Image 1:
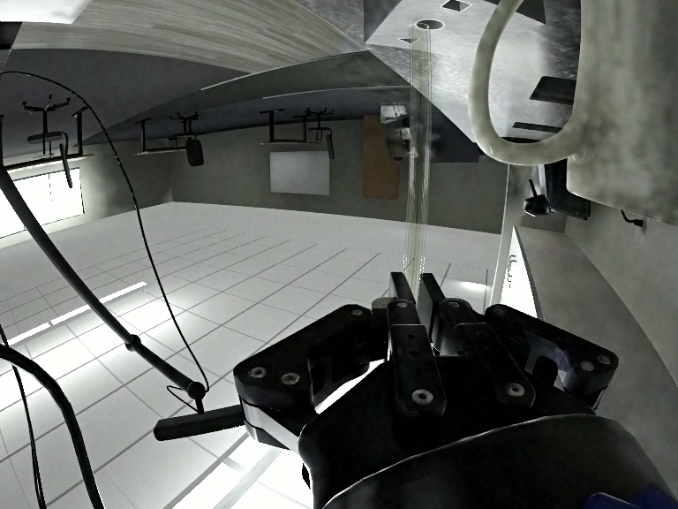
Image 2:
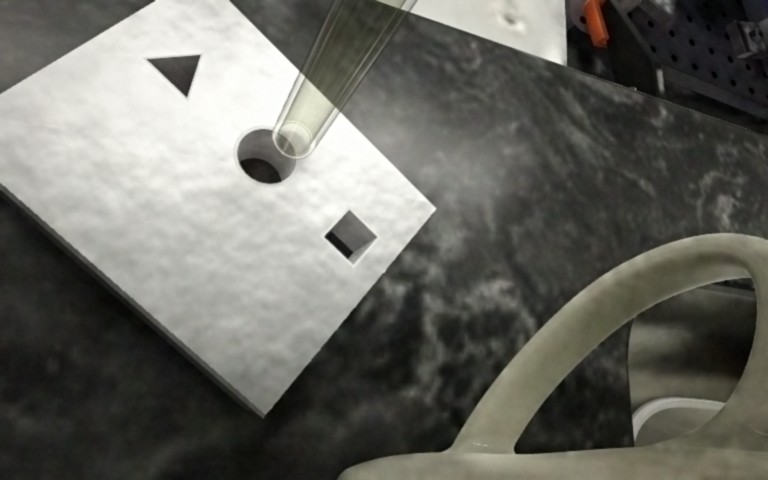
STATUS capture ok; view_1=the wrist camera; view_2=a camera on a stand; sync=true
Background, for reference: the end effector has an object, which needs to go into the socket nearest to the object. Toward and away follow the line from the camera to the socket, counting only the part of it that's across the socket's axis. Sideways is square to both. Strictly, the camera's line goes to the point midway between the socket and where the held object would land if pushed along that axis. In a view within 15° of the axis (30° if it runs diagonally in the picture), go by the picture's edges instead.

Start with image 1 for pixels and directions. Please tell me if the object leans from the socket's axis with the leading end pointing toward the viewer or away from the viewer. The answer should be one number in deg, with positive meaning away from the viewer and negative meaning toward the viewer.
1
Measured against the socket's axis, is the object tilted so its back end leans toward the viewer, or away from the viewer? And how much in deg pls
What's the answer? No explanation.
toward, 1°
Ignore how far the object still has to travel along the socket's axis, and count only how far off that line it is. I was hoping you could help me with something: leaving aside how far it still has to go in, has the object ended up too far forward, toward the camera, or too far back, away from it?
forward
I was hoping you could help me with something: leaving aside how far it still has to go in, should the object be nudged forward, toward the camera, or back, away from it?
back
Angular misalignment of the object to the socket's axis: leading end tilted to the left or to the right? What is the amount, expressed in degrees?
0°
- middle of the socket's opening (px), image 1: [429, 24]
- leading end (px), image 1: [419, 26]
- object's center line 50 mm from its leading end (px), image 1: [420, 121]
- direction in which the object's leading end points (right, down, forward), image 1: [0.01, -0.95, -0.30]
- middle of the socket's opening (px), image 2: [267, 156]
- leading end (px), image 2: [293, 139]
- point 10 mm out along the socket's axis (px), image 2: [275, 138]
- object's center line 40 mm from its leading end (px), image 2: [351, 38]
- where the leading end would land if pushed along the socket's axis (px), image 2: [291, 144]
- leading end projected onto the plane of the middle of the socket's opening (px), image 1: [419, 21]
